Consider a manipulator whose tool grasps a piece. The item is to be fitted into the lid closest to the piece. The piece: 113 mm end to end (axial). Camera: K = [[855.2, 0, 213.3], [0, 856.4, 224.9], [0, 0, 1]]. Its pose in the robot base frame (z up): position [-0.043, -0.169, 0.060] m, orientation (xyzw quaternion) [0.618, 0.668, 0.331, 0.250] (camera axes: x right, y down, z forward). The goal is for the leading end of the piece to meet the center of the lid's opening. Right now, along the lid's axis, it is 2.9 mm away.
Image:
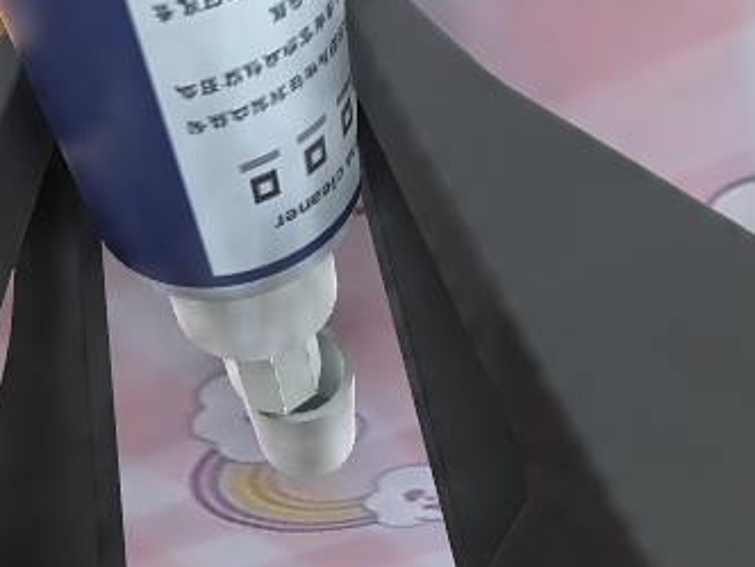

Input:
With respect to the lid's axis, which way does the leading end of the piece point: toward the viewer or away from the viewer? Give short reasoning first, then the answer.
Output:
Leading end at [276, 374]
50 mm back along its center line: [213, 134]
If it were straight, that would be at [224, 140]
The difference has a component of 9.2 px away from the viewer
At about 6.29 px/mm, that's 9.2 / 6.29 = 1.5 mm
Its rear end leans asin(1.5 / 50) = 2° that way, so its leading end points toward the viewer
So: toward

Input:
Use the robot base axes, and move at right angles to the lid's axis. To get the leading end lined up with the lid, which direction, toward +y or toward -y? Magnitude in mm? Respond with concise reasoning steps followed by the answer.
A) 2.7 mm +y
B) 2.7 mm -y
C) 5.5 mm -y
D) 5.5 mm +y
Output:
Move to the right ≈ 2.9 mm, along [-0.28, 0.96, -0.05]
Move away from the viewer ≈ 2.0 mm, along [0.01, -0.05, -1.00]
y: 2.9 × 0.96 + 2.0 × -0.05 = 2.7 mm
So: A

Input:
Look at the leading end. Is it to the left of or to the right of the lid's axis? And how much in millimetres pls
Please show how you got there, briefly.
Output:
Leading end at [276, 374], lid at [294, 369]
Gap along the axis ≈ 2.9 mm
Pushed straight in, it lands at [278, 383]
Its miss has a component of 18.5 px to the left
Scale that way ≈ 6.42 px/mm
Offset = 18.5 / 6.42 = 2.9 mm
So: 2.9 mm left

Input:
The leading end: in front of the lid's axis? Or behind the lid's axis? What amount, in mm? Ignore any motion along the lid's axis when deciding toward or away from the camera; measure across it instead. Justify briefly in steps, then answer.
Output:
Leading end at [276, 374], lid at [294, 369]
Gap along the axis ≈ 2.9 mm
Pushed straight in, it lands at [278, 383]
Its miss has a component of 11.2 px toward the viewer
Scale that way ≈ 5.63 px/mm
Offset = 11.2 / 5.63 = 2.0 mm
So: 2.0 mm in front

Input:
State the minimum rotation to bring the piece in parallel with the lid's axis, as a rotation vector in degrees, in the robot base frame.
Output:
[0, 2, -1]

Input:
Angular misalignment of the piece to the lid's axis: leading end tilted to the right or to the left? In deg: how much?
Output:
1 degree right

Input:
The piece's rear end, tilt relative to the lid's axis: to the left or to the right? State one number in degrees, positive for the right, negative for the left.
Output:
-1

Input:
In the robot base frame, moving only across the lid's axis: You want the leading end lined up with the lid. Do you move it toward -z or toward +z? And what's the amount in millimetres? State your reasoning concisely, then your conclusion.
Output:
Move to the right ≈ 2.9 mm, along [-0.28, 0.96, -0.05]
Move away from the viewer ≈ 2.0 mm, along [0.01, -0.05, -1.00]
z: 2.9 × -0.05 + 2.0 × -1.0 = -2.1 mm
So: 2.1 mm -z
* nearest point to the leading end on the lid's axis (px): [292, 359]
